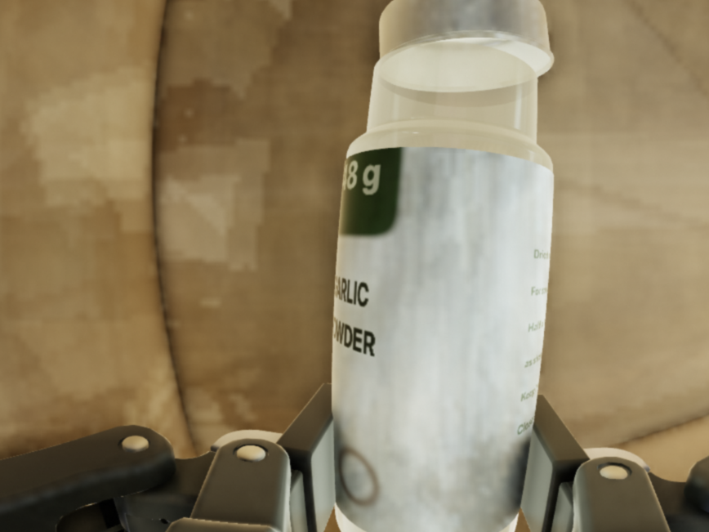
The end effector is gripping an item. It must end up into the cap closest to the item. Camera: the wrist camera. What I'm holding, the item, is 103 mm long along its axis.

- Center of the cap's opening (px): x=465, y=68
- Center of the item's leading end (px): x=455, y=79
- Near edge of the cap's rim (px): x=465, y=36
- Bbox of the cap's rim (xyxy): [381, 36, 550, 90]
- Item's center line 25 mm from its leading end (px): x=447, y=191
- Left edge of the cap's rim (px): x=381, y=75
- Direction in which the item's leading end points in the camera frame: [0.07, -1.00, 0.04]
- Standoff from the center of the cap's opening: 3.8 mm
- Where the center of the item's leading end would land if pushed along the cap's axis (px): x=454, y=63
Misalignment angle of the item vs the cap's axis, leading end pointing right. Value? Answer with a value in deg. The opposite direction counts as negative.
7
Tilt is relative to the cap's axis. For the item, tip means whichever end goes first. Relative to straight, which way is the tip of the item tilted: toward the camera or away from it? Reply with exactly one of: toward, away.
away
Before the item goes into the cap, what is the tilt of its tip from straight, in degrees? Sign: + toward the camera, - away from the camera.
-7°
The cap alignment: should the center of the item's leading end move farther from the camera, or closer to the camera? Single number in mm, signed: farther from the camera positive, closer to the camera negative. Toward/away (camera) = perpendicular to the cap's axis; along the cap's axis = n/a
4.0
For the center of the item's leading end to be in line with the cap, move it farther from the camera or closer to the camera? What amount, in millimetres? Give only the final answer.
4.0 mm farther
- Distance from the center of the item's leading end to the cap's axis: 4.7 mm
